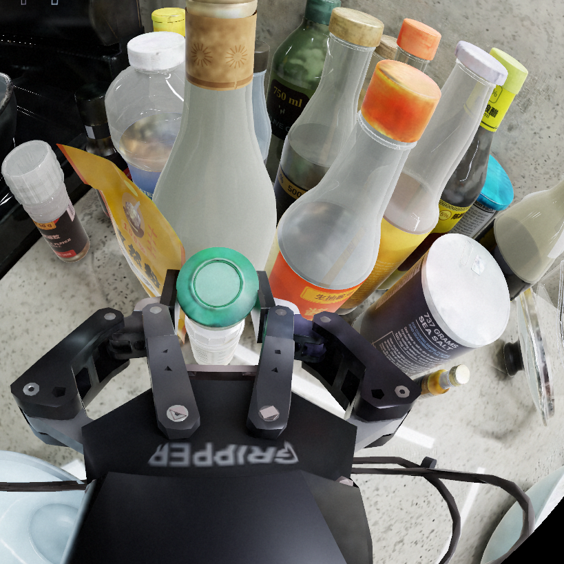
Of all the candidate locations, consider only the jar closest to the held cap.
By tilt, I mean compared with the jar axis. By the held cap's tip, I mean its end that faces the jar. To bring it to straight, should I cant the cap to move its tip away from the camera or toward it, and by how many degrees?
Tip toward the camera, 7°
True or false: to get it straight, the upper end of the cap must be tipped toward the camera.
False
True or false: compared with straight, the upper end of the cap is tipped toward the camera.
True
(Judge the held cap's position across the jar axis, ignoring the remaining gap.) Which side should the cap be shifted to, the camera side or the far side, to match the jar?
The camera side, 2 mm.
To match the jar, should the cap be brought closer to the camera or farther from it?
Closer
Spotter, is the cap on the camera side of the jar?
No
